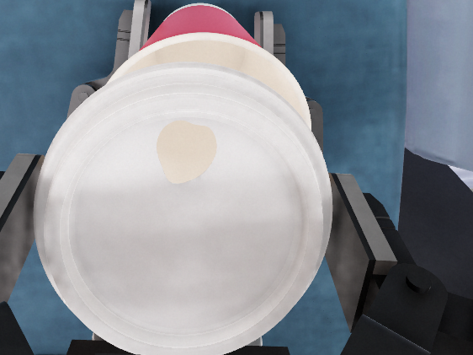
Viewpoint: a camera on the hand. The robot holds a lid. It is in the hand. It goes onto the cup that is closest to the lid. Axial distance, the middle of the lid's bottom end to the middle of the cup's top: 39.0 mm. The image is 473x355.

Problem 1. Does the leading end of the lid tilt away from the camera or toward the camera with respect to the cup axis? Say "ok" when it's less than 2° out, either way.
away

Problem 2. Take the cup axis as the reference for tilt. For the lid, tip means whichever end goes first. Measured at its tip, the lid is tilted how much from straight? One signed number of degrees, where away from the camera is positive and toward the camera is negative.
+12°

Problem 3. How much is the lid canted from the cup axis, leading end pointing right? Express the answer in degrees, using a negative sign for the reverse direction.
-1

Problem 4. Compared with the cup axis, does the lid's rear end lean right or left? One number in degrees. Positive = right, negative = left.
1

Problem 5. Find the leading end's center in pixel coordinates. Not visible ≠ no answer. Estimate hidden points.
(186, 207)

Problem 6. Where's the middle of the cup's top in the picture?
(203, 139)

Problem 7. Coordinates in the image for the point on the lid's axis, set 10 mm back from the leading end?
(186, 222)

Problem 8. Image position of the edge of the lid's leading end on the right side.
(329, 203)

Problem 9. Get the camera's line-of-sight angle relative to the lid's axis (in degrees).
23°

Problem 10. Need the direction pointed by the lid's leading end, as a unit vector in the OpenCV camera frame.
[-0.08, -0.09, 0.99]

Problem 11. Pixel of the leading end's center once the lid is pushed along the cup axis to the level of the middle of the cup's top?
(188, 140)
